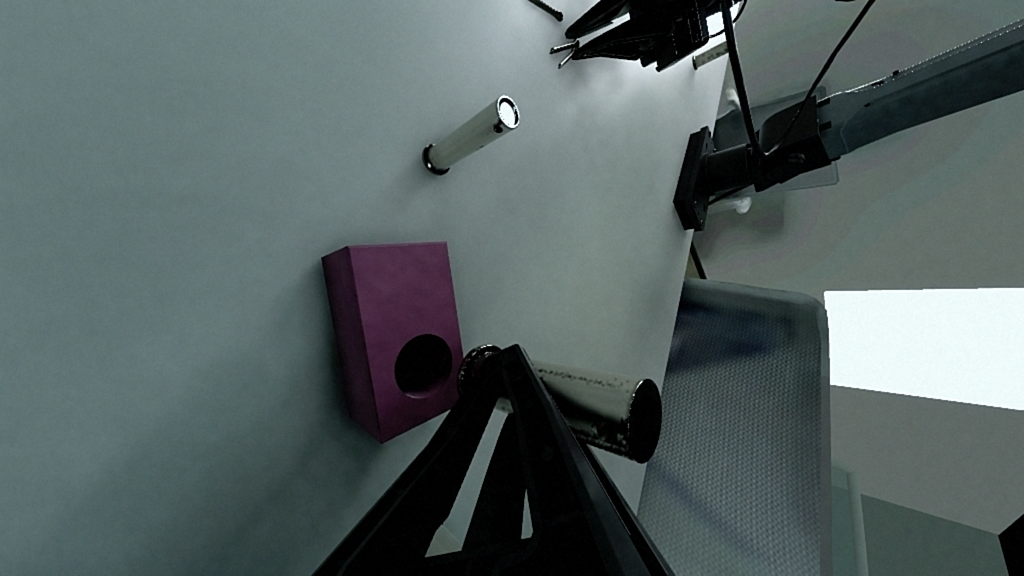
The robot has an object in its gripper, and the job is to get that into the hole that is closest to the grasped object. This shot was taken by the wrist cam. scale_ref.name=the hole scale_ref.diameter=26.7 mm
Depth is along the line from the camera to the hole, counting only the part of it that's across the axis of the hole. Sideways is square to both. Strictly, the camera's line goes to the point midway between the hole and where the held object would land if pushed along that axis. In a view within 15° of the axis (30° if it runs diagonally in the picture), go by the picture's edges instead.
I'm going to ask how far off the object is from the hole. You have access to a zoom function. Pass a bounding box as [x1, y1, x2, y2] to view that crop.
[260, 116, 720, 576]
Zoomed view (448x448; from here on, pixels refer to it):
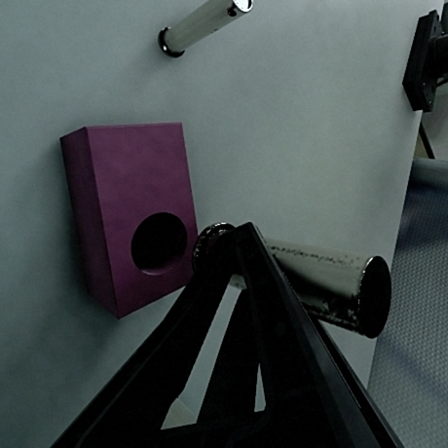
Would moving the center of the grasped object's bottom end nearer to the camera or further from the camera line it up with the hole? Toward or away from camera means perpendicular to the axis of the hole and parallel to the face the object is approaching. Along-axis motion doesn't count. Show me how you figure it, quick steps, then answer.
Leading end at [217, 253], hole at [161, 243]
Gap along the axis ≈ 23.3 mm
Pushed straight in, it lands at [185, 245]
Its miss has a component of 23.9 px further from the camera
Scale that way ≈ 1.89 px/mm
Offset = 23.9 / 1.89 = 12.6 mm
Answer: Nearer
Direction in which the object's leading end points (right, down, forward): [-0.69, 0.04, 0.72]
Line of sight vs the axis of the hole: 30°
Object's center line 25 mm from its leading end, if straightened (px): [262, 265]
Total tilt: 0°
